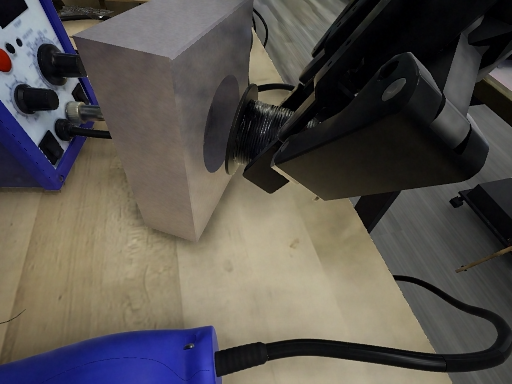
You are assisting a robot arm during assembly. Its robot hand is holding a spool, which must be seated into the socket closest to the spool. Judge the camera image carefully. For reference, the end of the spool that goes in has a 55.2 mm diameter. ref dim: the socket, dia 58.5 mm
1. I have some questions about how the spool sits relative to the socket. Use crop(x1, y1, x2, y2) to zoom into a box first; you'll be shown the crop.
crop(140, 10, 350, 220)
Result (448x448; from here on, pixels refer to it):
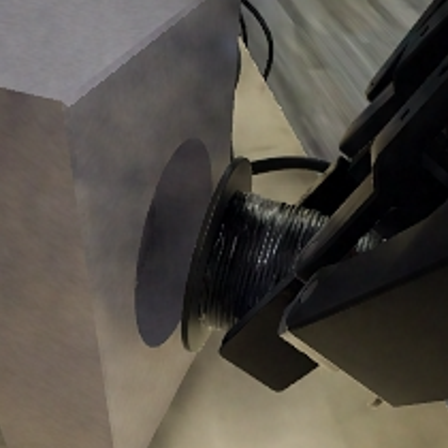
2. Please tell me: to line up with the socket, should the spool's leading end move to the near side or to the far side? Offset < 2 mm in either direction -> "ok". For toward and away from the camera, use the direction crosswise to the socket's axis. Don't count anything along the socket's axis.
ok
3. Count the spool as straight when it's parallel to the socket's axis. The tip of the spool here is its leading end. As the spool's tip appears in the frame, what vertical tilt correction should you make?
Tip tilted down
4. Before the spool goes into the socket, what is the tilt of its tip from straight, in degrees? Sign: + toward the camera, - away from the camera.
+2.4°
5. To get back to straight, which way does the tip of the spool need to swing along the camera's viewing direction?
Away from the camera
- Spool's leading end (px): x=215, y=257
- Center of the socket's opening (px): x=178, y=247
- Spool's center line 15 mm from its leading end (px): x=266, y=273
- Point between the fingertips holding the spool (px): x=269, y=312
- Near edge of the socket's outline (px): x=141, y=238
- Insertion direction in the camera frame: [-0.95, -0.27, 0.13]
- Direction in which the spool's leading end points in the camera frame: [-0.95, -0.30, 0.08]
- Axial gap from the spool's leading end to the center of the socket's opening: 11.1 mm
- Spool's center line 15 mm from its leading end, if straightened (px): x=266, y=270
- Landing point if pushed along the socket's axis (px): x=178, y=248
